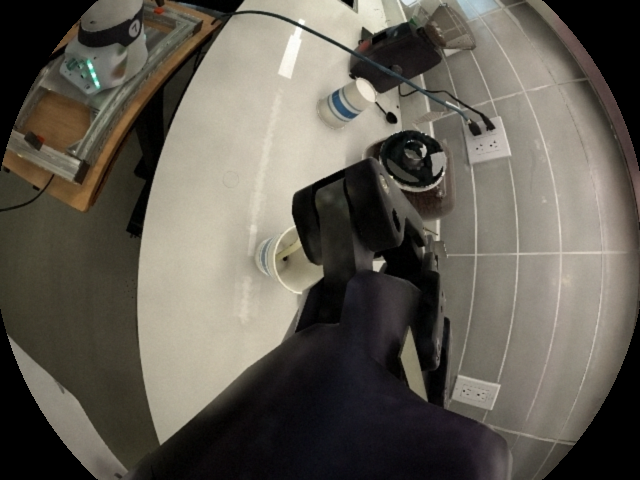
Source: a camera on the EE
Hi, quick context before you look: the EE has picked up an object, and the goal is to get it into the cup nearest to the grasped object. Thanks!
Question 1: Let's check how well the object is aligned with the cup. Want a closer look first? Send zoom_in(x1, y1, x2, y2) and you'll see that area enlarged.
zoom_in(240, 210, 360, 330)
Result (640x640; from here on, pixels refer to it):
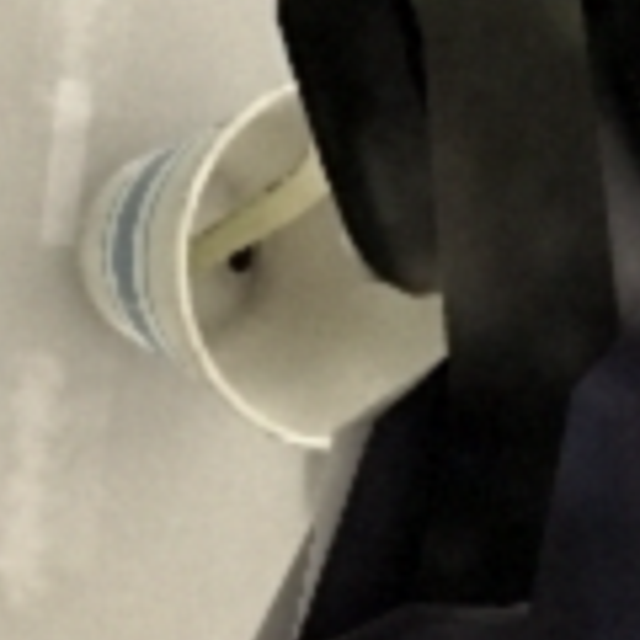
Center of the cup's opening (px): (352, 262)
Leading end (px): (351, 258)
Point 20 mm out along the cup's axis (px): (399, 265)
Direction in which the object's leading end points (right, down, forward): [-0.56, 0.10, 0.82]
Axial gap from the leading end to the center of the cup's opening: 0.0012 m
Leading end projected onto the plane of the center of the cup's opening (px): (348, 258)
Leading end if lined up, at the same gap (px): (355, 262)
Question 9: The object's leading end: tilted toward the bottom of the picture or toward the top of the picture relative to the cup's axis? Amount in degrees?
Unclear from this view: probably between 18° up and 25° down. A closer look or another angle would help.
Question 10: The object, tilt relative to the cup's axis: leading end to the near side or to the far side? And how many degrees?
Can't tell exactly from this view: somewhere between 15° to the near side and 28° to the far side. I'd look again from closer, or from another side.
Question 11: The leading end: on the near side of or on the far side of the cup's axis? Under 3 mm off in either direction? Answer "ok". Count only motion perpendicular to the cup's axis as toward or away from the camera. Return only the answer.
ok
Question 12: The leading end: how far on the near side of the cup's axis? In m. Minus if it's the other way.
0.0010
